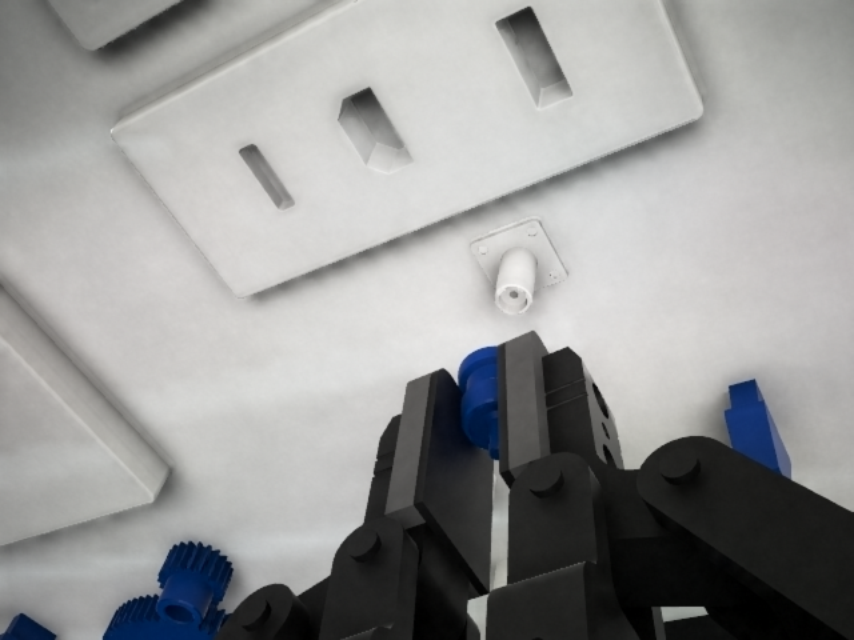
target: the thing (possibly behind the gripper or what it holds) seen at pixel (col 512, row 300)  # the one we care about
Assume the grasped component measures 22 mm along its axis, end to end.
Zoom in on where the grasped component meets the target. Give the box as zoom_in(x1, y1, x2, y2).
zoom_in(360, 230, 640, 510)
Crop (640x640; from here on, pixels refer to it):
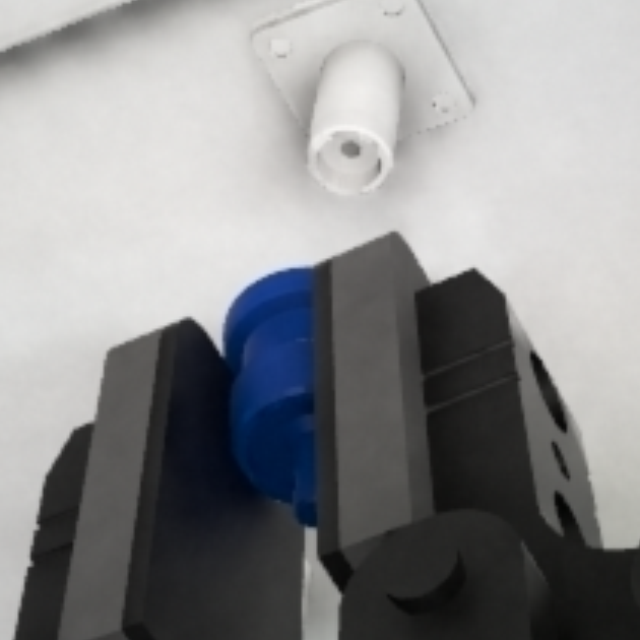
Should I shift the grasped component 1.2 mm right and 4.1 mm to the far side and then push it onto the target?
No. Swing the grasped component's rear end 8.1 deg left, pivoting on its leading end. Then make that move, and slide it straight on.
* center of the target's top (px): [348, 163]
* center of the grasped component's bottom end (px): [307, 328]
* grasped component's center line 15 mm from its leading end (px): [314, 453]
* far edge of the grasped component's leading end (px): [298, 391]
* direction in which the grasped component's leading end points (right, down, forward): [0.02, -0.60, 0.80]
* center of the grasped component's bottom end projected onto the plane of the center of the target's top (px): [341, 126]
